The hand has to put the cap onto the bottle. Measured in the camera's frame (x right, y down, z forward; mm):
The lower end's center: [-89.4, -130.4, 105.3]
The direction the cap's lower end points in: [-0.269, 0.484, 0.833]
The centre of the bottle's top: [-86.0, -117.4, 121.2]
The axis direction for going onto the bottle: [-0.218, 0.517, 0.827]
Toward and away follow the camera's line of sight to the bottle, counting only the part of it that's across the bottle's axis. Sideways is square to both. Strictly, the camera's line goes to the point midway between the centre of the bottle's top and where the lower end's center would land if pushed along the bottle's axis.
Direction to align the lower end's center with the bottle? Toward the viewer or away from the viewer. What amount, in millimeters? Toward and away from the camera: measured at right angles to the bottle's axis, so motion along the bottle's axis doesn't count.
Toward, 5.6 mm
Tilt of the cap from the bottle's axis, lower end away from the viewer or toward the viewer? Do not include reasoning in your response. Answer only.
Away
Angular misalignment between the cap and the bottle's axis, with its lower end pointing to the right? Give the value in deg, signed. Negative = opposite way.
-1.9
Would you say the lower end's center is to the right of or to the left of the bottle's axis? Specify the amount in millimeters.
Left, 5.9 mm
